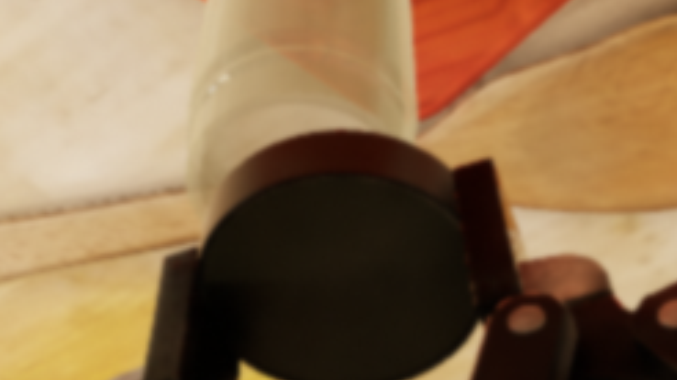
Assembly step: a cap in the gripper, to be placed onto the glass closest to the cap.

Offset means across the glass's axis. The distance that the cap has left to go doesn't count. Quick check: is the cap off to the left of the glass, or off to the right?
It's off to the right.

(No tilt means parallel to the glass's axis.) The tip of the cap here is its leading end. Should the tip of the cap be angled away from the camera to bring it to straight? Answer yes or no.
no

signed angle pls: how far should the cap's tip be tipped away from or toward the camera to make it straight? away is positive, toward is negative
-4°

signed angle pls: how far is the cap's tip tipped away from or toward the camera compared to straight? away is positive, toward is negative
+4°

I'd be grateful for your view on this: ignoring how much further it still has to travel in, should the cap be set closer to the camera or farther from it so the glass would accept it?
farther

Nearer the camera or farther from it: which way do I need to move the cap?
Farther from it.

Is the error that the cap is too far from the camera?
No
